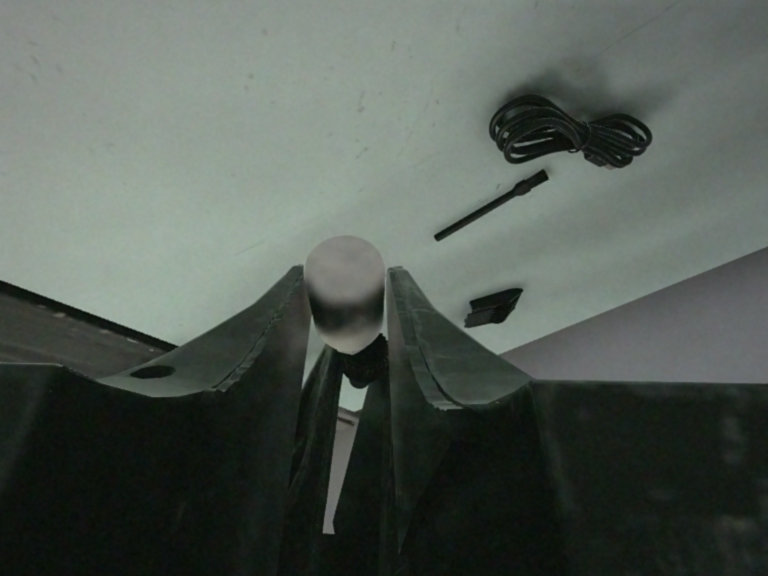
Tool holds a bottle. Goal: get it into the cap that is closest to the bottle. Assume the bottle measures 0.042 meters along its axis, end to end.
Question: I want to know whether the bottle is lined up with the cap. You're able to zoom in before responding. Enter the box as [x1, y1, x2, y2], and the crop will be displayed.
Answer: [300, 230, 460, 390]
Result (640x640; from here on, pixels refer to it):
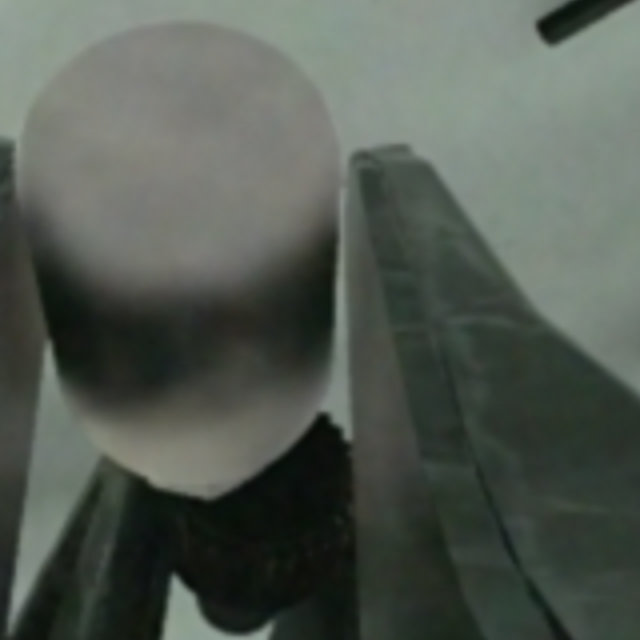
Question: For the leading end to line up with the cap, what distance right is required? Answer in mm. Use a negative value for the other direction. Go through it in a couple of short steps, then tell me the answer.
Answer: Leading end at (201, 428), cap at (262, 467)
Gap along the axis ≈ 3.7 mm
Pushed straight in, it lands at (198, 452)
Its miss has a component of 65.8 px left
Scale that way ≈ 12.64 px/mm
Offset = 65.8 / 12.64 = 5.2 mm
Answer: 5.2
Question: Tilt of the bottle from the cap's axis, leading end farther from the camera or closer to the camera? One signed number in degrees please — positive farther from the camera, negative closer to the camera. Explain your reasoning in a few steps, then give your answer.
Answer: Leading end at (201, 428)
30 mm back along its center line: (185, 235)
If it were straight, that would be at (234, 195)
The difference has a component of 44.5 px closer to the camera
At about 12.23 px/mm, that's 44.5 / 12.23 = 3.6 mm
Its back end leans asin(3.6 / 30) = 7° that way, so its leading end points farther from the camera
Answer: 7
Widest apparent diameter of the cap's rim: 169 px
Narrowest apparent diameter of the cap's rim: 146 px
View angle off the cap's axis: 30°
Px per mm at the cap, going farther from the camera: 11.0
